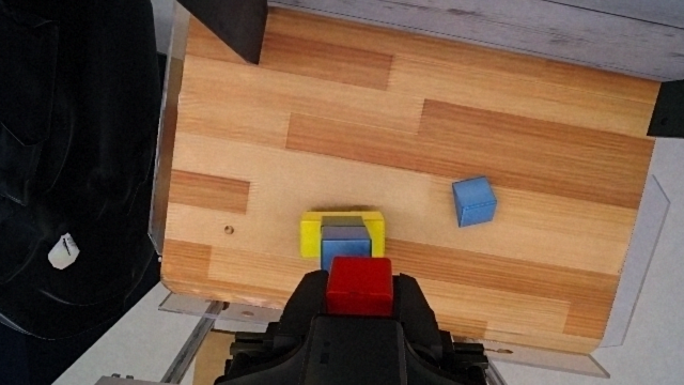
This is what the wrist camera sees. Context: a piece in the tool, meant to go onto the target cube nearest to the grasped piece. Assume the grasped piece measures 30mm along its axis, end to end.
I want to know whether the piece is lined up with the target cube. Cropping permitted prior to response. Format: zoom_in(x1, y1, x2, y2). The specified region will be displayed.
zoom_in(300, 240, 420, 360)
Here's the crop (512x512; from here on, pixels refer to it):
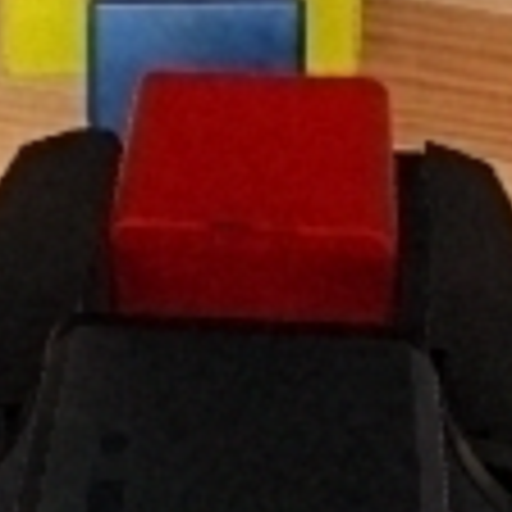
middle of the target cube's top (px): (196,101)
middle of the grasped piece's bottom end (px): (261,174)
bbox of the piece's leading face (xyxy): [136, 65, 392, 280]
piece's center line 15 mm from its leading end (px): (256,251)
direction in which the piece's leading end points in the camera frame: [0.08, -0.38, 0.92]
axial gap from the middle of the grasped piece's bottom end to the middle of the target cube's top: 25.4 mm
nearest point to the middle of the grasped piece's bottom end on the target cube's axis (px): (205,172)
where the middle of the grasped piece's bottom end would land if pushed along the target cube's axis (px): (247,103)
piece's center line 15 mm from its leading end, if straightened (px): (272,225)
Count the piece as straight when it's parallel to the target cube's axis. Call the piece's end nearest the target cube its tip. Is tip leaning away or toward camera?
toward
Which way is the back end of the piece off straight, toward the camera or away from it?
Away from the camera, by 12°.
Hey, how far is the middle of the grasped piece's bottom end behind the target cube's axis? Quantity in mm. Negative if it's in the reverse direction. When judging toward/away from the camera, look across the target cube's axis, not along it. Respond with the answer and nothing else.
1.4
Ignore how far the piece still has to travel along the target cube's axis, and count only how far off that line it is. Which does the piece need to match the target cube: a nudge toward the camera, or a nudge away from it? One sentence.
It needs a nudge toward the camera.
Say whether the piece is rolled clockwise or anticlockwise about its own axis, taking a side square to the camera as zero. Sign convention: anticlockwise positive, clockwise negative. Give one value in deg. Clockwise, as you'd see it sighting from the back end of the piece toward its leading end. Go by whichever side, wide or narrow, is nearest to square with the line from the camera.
2
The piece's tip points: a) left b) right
b
